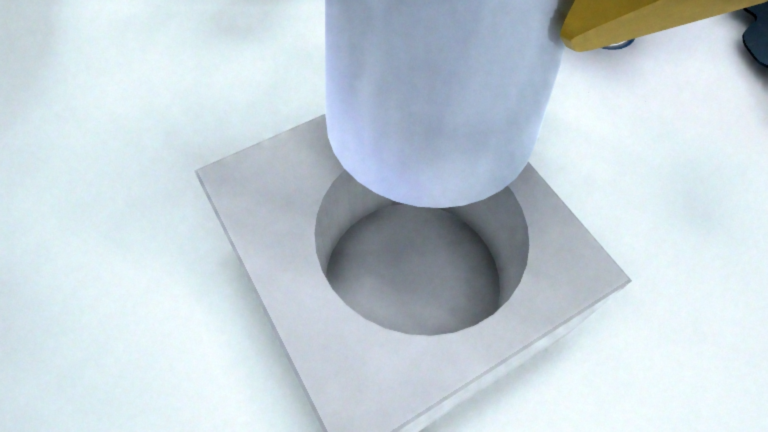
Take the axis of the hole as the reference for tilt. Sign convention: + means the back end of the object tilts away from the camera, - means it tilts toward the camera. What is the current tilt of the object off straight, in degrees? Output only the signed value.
+2
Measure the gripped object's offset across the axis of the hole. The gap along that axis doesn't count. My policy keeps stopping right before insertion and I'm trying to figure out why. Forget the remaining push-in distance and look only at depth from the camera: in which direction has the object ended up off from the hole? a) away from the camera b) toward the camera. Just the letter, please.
a
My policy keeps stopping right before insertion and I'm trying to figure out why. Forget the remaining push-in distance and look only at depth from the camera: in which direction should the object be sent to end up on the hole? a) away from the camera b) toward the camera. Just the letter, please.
b
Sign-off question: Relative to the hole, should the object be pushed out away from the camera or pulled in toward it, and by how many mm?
In toward the camera, 24.5 mm
